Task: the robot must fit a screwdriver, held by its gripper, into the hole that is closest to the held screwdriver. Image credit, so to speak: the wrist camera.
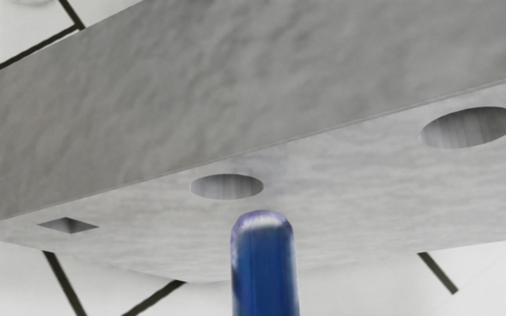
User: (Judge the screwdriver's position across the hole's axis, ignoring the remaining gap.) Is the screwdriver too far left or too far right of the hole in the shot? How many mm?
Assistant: Right, 7.5 mm
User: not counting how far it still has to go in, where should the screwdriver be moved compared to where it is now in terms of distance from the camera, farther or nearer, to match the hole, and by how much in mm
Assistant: nearer, 8.7 mm
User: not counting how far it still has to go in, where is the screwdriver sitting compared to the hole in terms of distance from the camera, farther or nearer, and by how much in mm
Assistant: farther, 8.7 mm
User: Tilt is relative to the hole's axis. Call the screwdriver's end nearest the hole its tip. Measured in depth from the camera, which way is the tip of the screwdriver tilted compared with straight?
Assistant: Away from the camera
